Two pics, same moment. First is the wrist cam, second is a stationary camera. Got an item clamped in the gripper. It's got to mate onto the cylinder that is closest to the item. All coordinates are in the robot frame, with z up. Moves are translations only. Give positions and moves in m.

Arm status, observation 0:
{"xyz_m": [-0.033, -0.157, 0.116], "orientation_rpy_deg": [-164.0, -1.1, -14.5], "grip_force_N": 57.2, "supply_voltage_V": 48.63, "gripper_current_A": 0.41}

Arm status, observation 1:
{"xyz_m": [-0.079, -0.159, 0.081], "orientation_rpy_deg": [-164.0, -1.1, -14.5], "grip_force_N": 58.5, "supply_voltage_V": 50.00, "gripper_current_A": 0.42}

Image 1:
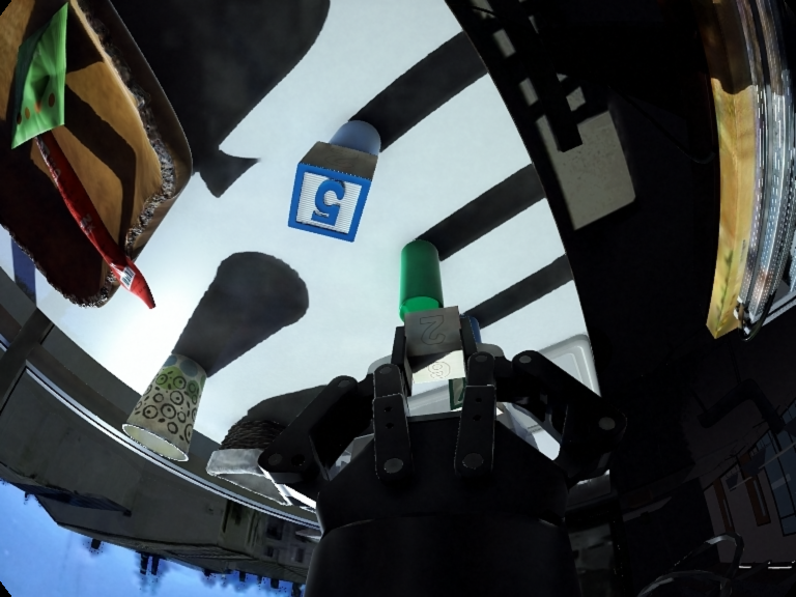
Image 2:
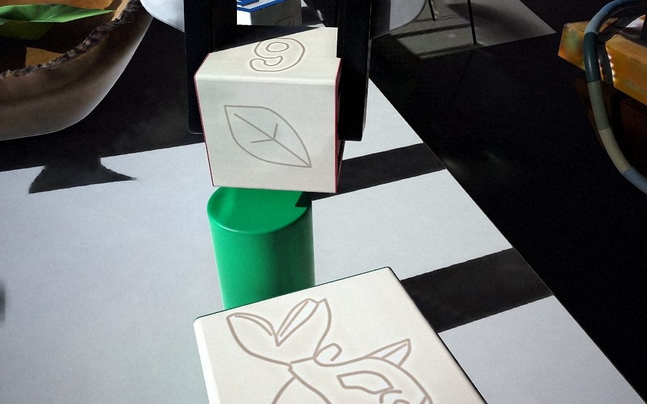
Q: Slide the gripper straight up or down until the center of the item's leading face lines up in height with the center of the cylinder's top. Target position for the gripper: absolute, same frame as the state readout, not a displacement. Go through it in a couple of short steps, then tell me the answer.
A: Now at [-0.079, -0.159, 0.081]
Move by [0.000, 0.000, -0.012]
x: -0.079 + 0.000 = -0.079
y: -0.159 + 0.000 = -0.159
z: 0.081 - 0.012 = 0.069
Final answer: [-0.079, -0.159, 0.069]

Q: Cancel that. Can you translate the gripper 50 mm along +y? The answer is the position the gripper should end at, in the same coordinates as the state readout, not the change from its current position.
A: [-0.079, -0.109, 0.081]

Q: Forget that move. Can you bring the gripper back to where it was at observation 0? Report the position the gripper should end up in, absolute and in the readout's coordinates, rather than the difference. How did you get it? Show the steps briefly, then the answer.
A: Now at [-0.079, -0.159, 0.081]
Move by [0.046, 0.002, 0.035]
x: -0.079 + 0.046 = -0.033
y: -0.159 + 0.002 = -0.157
z: 0.081 + 0.035 = 0.116
Final answer: [-0.033, -0.157, 0.116]
